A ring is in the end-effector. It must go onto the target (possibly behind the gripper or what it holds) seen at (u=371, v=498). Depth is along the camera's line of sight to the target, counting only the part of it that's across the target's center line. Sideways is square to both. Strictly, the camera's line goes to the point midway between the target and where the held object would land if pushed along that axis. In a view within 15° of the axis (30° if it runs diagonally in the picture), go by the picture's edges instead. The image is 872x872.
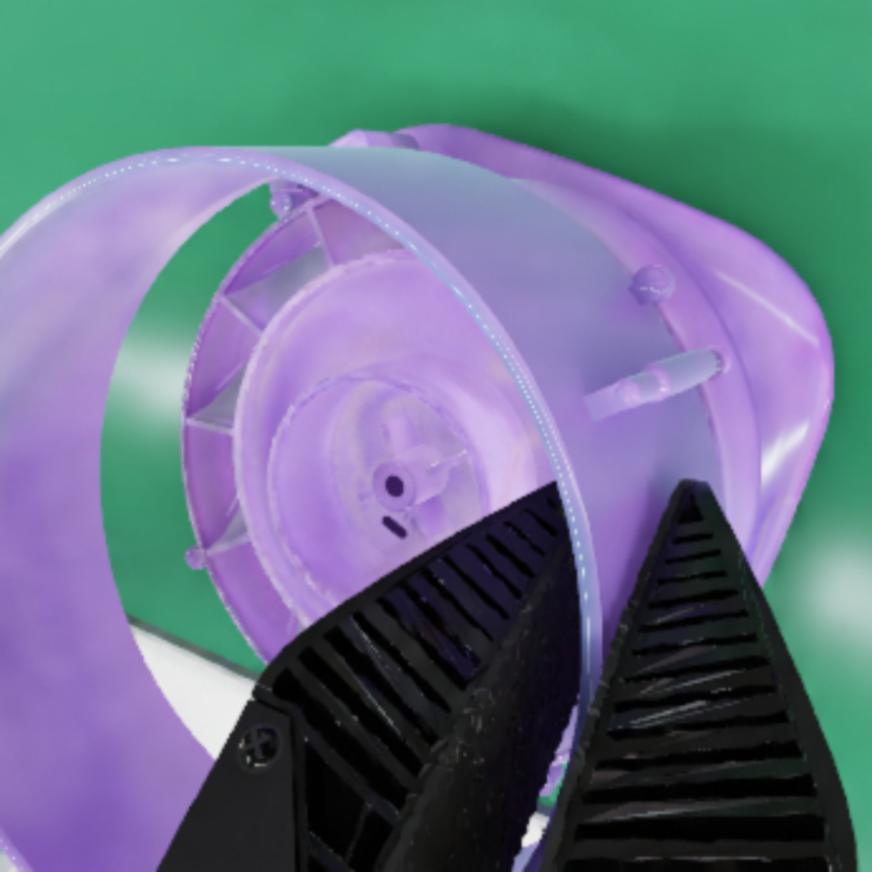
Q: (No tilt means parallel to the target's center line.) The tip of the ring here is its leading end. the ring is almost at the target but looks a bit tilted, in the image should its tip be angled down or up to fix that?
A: its tip should be angled up.
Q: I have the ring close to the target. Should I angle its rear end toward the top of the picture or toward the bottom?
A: Bottom
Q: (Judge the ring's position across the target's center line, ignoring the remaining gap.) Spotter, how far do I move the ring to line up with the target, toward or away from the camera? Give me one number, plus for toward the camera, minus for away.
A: -8.4 mm
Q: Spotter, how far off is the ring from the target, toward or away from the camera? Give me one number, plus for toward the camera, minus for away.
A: +8.4 mm
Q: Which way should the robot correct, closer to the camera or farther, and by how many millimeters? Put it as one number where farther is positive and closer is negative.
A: +8.4 mm
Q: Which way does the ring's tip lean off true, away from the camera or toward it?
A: Away
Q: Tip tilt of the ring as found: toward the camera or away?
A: As found, the tip is tilted 2° away from the camera.
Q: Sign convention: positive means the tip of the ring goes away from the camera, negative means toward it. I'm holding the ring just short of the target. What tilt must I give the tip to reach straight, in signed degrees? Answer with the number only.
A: -2
